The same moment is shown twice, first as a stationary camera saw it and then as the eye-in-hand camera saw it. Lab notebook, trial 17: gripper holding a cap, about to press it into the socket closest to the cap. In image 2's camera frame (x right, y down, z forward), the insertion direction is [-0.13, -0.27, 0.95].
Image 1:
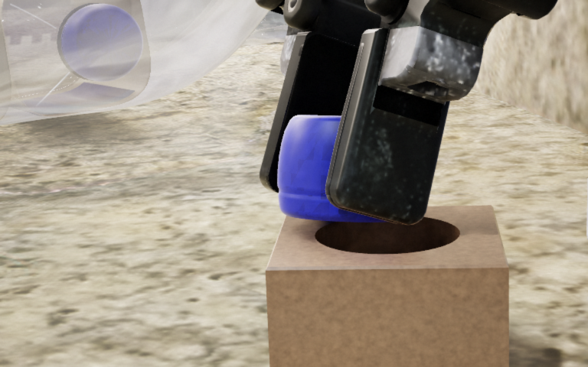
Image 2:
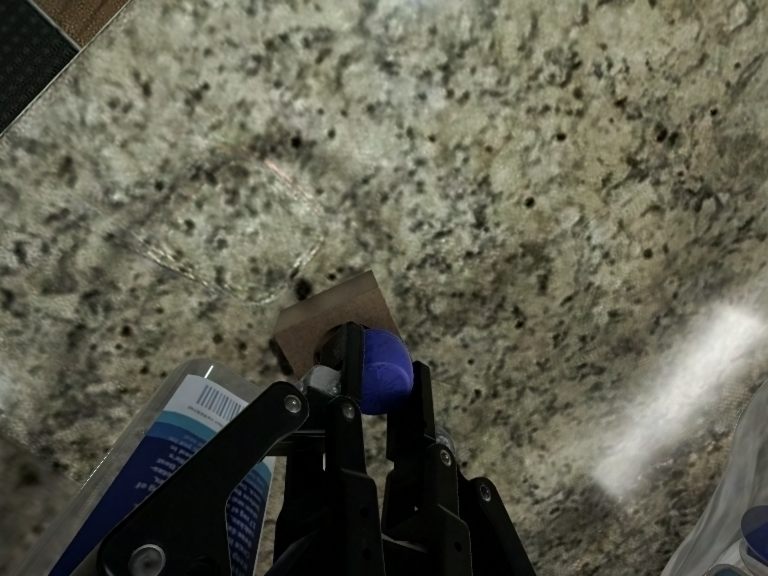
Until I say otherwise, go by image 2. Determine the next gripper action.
Swing the cap's rear end 10° toward the viewer, pivoting on its leading end. Shift the cap 9.4 mm to the left. Then slide it straight in.
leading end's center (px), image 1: [346, 217]
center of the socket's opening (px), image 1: [387, 233]
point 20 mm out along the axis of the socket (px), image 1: [385, 145]
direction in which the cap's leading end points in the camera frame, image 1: [-0.02, 1.00, 0.08]
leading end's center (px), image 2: [371, 356]
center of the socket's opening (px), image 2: [350, 357]
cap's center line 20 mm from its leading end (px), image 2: [377, 385]
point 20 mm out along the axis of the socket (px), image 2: [352, 379]
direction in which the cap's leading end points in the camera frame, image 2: [-0.15, -0.42, 0.89]
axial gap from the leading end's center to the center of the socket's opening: 3.2 mm
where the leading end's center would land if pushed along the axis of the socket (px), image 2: [370, 353]
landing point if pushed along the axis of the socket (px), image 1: [346, 231]
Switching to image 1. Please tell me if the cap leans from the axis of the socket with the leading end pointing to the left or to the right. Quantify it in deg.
left, 3°
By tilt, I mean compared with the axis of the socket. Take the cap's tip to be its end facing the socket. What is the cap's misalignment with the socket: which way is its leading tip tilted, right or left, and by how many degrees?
Left, 3 degrees
